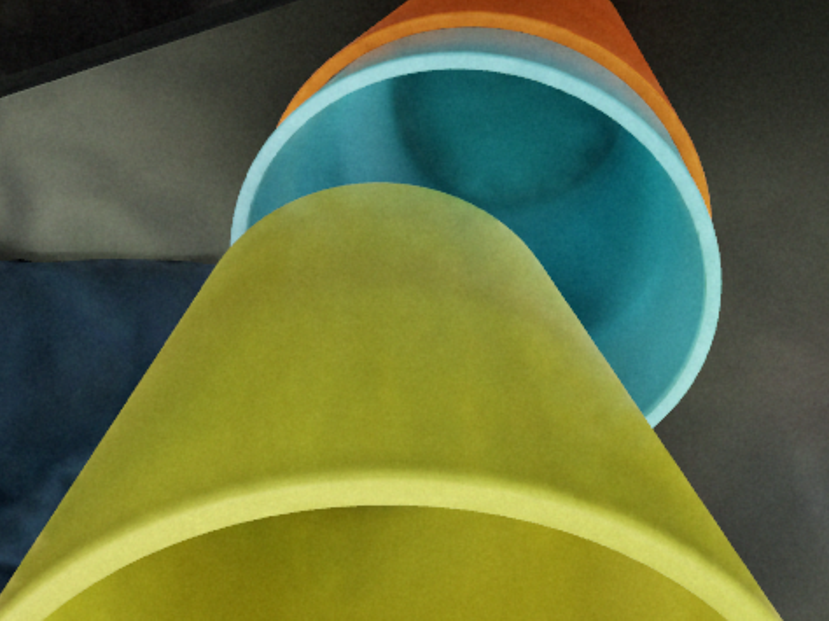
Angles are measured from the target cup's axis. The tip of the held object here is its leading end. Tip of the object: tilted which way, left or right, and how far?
10° to the left
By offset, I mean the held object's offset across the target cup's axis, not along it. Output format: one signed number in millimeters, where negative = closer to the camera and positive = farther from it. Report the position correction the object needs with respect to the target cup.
-5.7
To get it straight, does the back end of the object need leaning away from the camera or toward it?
Away from the camera
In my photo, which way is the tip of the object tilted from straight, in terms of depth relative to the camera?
Away from the camera
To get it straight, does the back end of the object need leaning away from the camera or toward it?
Away from the camera
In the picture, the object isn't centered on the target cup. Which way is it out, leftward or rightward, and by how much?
Leftward, 10.5 mm
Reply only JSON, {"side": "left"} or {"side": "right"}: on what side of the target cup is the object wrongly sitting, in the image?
{"side": "left"}
